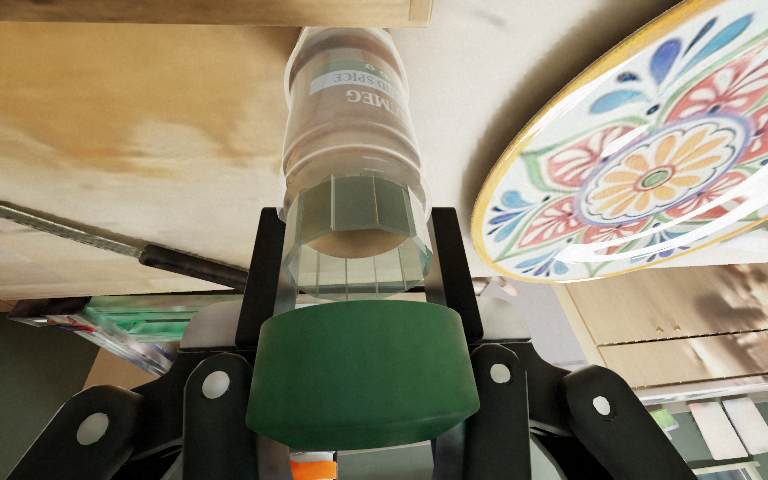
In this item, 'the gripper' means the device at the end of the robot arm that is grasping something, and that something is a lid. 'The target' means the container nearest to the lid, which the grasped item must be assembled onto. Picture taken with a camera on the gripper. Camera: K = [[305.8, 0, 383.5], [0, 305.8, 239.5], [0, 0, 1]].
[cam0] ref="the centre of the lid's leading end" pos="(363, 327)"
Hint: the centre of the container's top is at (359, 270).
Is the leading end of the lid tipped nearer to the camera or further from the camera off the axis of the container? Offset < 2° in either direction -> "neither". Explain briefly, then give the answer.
Leading end at (363, 327)
10 mm back along its center line: (365, 380)
If it were straight, that would be at (366, 379)
The difference has a component of 1.7 px further from the camera
At about 1.17 px/mm, that's 1.7 / 1.17 = 1.5 mm
Its back end leans asin(1.5 / 10) = 9° that way, so its leading end points nearer to the camera
Answer: Nearer

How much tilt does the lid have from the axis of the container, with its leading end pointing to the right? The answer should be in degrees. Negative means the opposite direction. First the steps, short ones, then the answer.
Leading end at (363, 327)
10 mm back along its center line: (365, 380)
If it were straight, that would be at (366, 379)
The difference has a component of 1.3 px to the left
At about 5.28 px/mm, that's 1.3 / 5.28 = 0.2 mm
Its back end leans asin(0.2 / 10) = 1° that way, so its leading end points to the right
Answer: 1

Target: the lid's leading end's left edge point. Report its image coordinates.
(264, 332)

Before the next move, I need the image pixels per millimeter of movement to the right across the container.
4.3

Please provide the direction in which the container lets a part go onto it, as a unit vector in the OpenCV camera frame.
[-0.09, -0.81, 0.59]

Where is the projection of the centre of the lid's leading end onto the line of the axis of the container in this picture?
(362, 327)

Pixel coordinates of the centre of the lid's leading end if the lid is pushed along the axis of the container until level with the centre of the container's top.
(360, 270)
